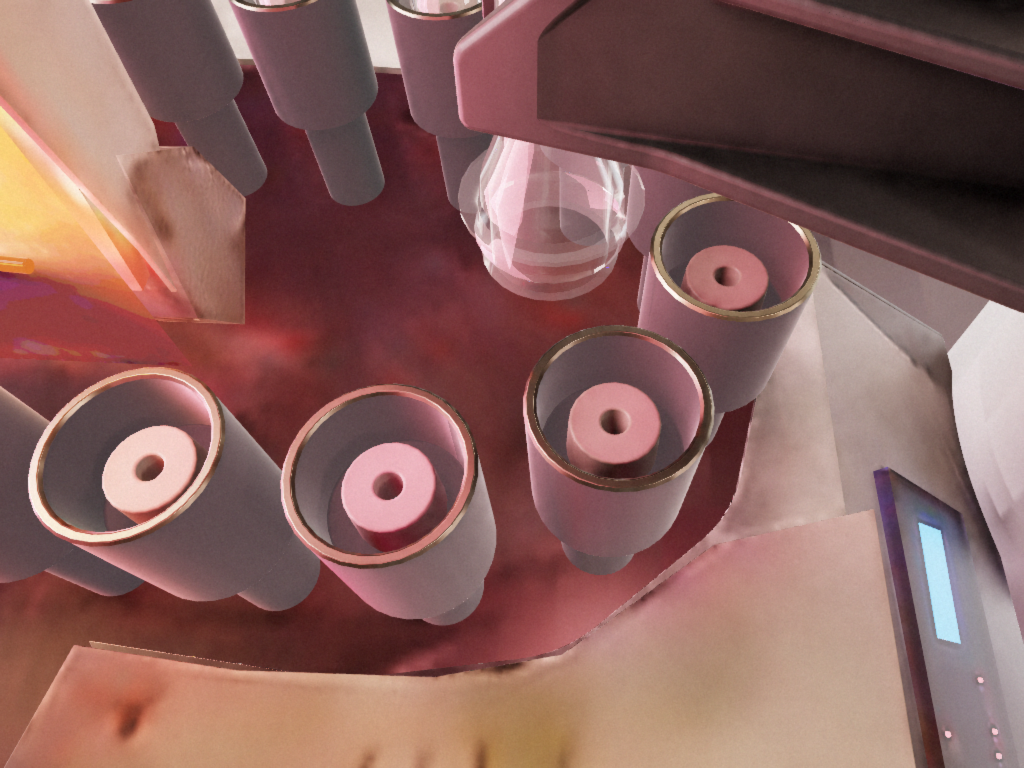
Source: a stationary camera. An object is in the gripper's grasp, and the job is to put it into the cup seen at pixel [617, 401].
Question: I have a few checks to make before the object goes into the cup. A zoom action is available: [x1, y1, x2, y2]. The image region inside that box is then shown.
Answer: [320, 140, 830, 650]
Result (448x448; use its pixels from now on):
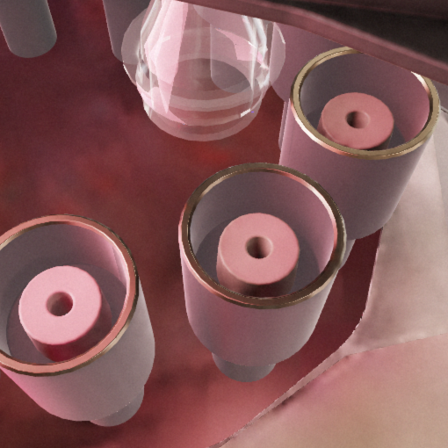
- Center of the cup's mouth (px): (261, 229)
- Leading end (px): (201, 94)
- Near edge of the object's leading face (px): (197, 141)
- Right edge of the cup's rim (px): (335, 233)
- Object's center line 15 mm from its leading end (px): (203, 40)
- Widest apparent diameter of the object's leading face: 119 px
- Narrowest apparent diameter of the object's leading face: 89 px
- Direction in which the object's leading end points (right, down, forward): [0.03, 0.53, 0.85]
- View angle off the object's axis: 43°
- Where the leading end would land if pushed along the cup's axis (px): (203, 168)
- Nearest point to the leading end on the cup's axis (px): (270, 161)
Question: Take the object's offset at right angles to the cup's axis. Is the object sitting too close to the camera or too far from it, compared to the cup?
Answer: Too far
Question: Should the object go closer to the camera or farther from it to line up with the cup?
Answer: Closer
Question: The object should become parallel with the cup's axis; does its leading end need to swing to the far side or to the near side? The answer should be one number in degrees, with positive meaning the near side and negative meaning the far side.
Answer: -2
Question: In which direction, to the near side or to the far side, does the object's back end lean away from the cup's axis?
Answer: Far side
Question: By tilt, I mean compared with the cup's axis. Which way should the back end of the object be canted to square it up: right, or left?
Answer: It should be canted left.
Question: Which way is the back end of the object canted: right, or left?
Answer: It's canted right.
